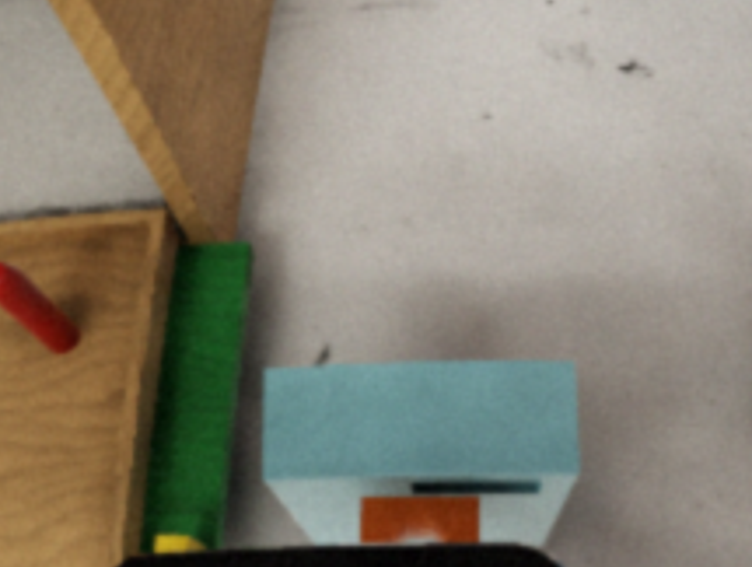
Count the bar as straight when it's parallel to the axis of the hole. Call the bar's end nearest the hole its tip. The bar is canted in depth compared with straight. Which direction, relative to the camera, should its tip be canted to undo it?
Toward the camera
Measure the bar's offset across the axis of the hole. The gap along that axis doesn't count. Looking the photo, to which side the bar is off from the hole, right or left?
Left
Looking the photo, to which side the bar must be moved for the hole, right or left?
Right
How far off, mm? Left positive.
11.7 mm
